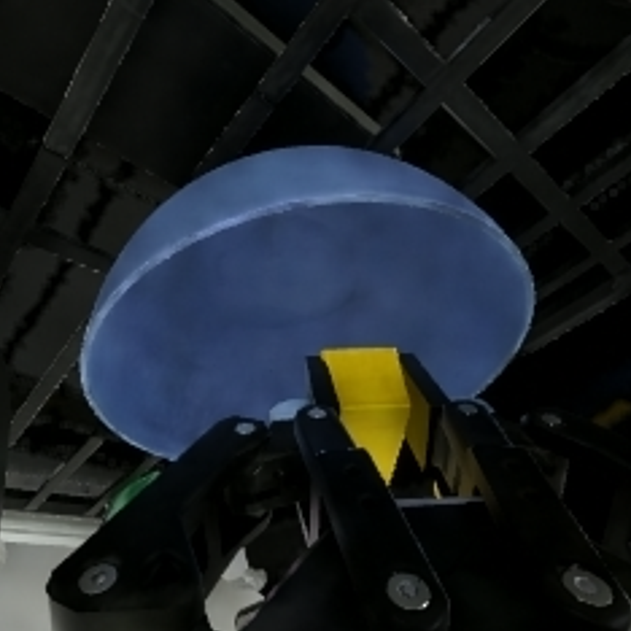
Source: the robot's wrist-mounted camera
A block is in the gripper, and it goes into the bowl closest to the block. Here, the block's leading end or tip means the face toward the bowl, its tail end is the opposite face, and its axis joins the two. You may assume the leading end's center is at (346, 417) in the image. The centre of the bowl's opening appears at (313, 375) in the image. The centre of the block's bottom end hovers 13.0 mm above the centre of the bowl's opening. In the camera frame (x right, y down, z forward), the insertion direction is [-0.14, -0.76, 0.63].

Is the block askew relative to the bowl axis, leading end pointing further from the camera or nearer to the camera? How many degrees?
Further, 8°
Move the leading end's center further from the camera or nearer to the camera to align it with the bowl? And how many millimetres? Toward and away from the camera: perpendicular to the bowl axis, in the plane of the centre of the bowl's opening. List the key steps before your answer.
Leading end at (346, 417), bowl at (313, 375)
Gap along the axis ≈ 13.0 mm
Pushed straight in, it lands at (339, 390)
Its miss has a component of 19.8 px further from the camera
Scale that way ≈ 1.31 px/mm
Offset = 19.8 / 1.31 = 15.1 mm
So: Nearer, 15.1 mm
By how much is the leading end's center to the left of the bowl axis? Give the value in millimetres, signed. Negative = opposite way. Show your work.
Leading end at (346, 417), bowl at (313, 375)
Gap along the axis ≈ 13.0 mm
Pushed straight in, it lands at (339, 390)
Its miss has a component of 21.9 px to the right
Scale that way ≈ 2.48 px/mm
Offset = 21.9 / 2.48 = 8.8 mm
So: -8.8
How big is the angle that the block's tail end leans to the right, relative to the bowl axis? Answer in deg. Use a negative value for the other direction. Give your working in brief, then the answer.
Leading end at (346, 417)
10 mm back along its center line: (350, 439)
If it were straight, that would be at (351, 440)
The difference has a component of 1.3 px to the left
At about 2.61 px/mm, that's 1.3 / 2.61 = 0.5 mm
Its tail end leans asin(0.5 / 10) = 3° that way, so its leading end points to the right
So: -3
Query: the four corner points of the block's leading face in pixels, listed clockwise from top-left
(320, 348), (396, 345), (365, 469), (308, 472)
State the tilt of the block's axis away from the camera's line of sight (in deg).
55°
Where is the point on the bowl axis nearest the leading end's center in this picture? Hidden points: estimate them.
(319, 404)
